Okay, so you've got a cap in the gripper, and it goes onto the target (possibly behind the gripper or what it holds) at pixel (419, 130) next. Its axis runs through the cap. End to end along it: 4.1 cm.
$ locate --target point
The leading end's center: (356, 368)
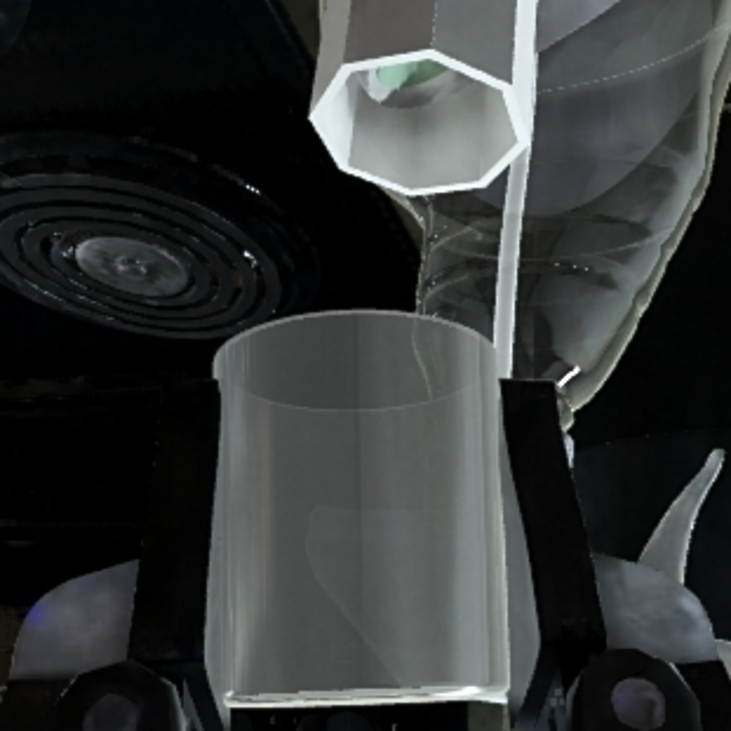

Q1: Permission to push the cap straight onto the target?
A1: Not yet. Swing the cap's rear end 7.6° to the left and 3.8° nearer to the camera, pivoting on its leading end. Shift the cap 5 mm to the right and 4 mm nearer to the camera. Then push it straight on.
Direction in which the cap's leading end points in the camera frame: [-0.04, -0.96, 0.28]
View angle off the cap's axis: 69.2°
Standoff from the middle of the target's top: 35 mm
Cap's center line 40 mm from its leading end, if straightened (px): (318, 690)
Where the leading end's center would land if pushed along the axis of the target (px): (382, 145)
